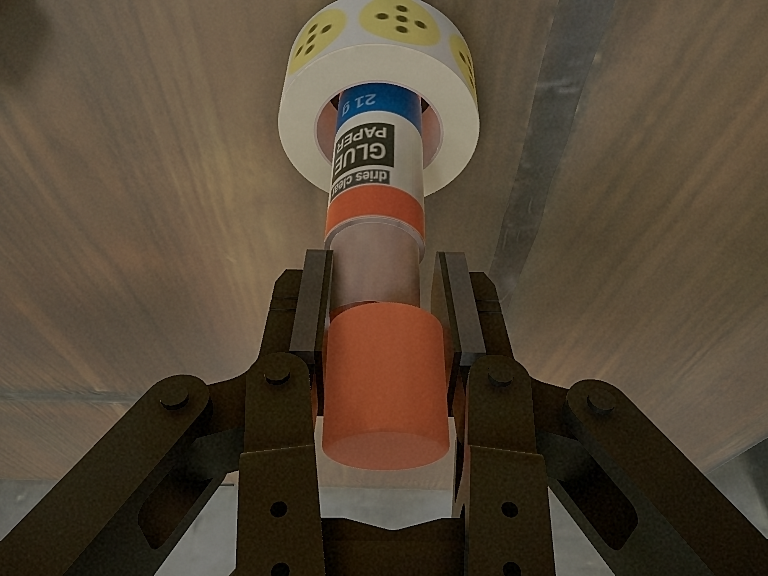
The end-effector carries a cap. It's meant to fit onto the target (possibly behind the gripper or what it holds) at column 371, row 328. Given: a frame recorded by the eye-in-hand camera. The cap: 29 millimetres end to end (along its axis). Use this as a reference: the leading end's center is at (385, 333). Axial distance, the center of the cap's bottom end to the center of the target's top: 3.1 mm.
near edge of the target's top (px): (372, 301)
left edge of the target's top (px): (322, 326)
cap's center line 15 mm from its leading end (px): (385, 392)
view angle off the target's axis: 59.3 degrees
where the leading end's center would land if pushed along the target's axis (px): (385, 322)
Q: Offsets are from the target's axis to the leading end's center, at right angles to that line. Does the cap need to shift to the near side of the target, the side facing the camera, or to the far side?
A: far
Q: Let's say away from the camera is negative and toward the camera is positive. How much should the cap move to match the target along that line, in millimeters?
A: -3.0 mm
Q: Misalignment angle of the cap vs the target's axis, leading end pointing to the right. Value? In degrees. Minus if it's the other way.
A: -1.2
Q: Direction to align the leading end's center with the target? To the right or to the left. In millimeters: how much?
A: 3.3 mm left
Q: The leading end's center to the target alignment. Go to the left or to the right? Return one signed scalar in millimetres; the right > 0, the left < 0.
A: -3.3
